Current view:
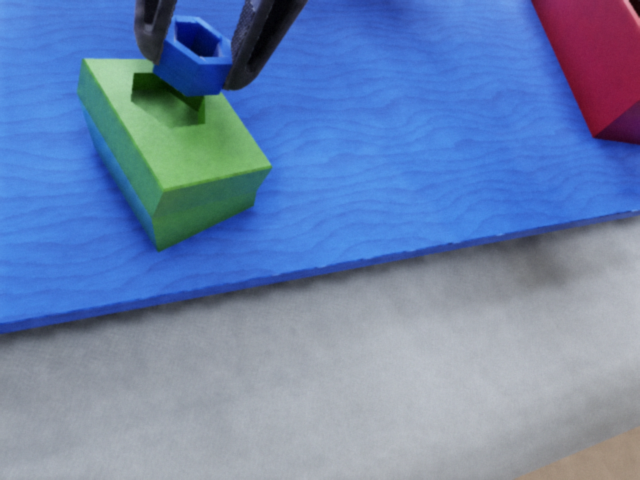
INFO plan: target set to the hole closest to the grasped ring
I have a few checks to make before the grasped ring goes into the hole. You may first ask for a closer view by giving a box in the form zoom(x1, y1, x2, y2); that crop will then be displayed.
zoom(100, 30, 270, 200)
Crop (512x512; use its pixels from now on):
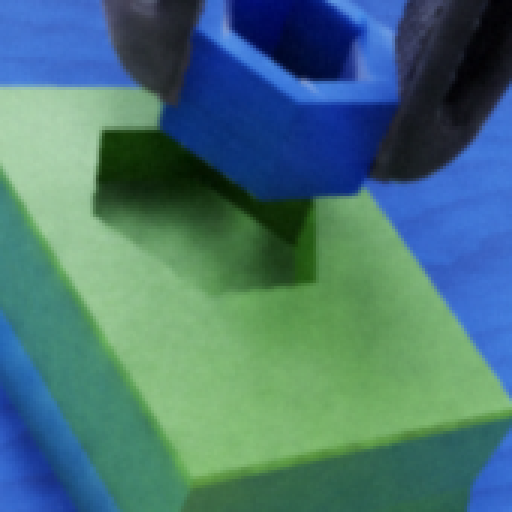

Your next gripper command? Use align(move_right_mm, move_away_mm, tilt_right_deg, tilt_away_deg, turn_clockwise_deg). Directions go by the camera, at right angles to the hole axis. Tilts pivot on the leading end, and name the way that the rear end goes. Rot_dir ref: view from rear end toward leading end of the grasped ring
align(-1.9, -6.3, 0, 0, 0)

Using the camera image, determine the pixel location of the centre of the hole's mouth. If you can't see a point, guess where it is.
(211, 207)

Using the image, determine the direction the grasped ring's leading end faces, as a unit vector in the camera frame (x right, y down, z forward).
[-0.50, 0.52, 0.69]

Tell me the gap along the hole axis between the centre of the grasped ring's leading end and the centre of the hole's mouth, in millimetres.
7.1 mm

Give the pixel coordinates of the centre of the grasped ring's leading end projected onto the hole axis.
(230, 154)

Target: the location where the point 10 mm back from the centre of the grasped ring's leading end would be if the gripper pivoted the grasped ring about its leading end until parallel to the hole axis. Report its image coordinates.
(292, 46)

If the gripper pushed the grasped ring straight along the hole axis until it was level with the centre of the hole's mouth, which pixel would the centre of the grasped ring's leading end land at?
(242, 179)
